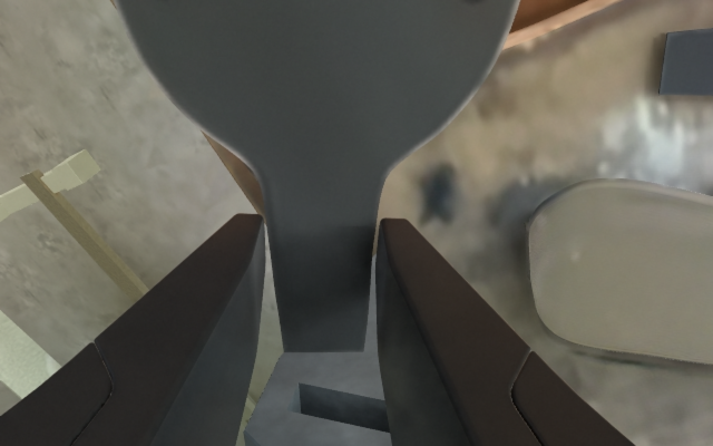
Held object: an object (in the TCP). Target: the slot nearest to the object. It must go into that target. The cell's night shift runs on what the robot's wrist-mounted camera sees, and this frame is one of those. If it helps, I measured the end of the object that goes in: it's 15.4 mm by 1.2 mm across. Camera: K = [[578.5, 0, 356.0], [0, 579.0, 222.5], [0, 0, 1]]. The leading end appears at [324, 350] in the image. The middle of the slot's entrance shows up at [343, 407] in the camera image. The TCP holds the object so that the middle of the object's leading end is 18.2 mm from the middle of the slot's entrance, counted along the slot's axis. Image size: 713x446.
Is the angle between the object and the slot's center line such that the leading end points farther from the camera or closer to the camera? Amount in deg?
Farther, 1 deg
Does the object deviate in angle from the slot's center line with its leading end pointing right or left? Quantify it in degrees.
Left, 1 deg
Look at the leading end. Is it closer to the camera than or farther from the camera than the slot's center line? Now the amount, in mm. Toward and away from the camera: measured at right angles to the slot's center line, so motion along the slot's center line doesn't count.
Closer, 1.8 mm
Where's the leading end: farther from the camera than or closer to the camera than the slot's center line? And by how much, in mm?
Closer, 1.8 mm
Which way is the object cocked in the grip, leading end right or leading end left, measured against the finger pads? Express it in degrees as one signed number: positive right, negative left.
3
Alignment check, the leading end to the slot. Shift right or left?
Right
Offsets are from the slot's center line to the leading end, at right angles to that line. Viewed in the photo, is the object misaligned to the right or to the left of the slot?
Left
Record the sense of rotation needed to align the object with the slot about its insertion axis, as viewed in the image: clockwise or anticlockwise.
clockwise
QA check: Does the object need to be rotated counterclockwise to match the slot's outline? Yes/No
No
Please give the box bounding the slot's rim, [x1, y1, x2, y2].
[286, 382, 399, 433]
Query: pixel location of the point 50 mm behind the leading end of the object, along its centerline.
[317, 80]
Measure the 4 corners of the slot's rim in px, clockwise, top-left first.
[298, 382], [399, 403], [392, 433], [286, 410]
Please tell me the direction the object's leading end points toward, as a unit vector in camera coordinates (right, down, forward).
[-0.02, 0.82, 0.57]
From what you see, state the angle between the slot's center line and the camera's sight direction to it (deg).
38 deg
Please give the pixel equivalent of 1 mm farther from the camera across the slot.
4.1
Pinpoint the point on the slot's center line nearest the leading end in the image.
[342, 341]
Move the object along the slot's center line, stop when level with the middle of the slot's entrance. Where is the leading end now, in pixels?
[327, 415]
